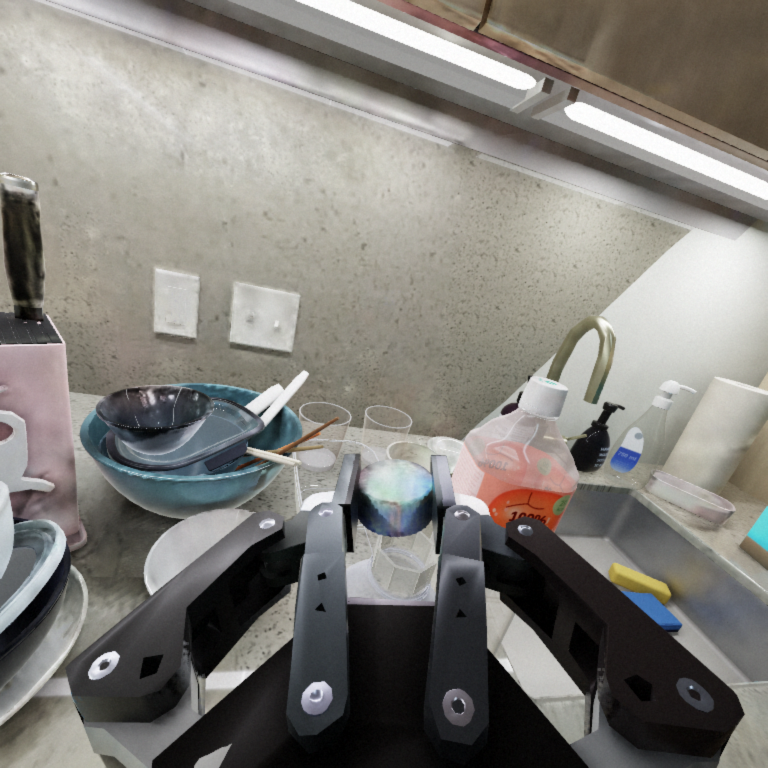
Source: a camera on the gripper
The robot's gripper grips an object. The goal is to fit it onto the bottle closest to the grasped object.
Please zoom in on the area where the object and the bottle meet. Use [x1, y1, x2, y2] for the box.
[330, 440, 530, 640]
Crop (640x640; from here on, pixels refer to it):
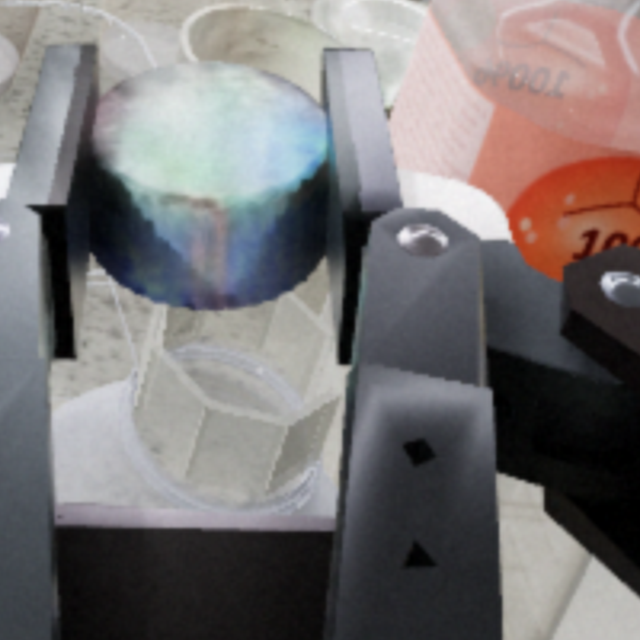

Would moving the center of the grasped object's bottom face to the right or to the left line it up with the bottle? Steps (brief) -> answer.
Lower end at (206, 223), bottle at (248, 340)
Gap along the axis ≈ 15.4 mm
Pushed straight on, it lands at (181, 311)
Its miss has a component of 72.6 px to the left
Scale that way ≈ 7.24 px/mm
Offset = 72.6 / 7.24 = 10.0 mm
=> right

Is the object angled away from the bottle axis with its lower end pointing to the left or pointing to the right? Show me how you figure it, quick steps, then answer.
Lower end at (206, 223)
10 mm back along its center line: (208, 161)
If it were straight, that would be at (224, 163)
The difference has a component of 16.3 px to the left
At about 7.51 px/mm, that's 16.3 / 7.51 = 2.2 mm
Its upper end leans asin(2.2 / 10) = 13° that way, so its lower end points to the right
=> right
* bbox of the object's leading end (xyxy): [84, 150, 330, 313]
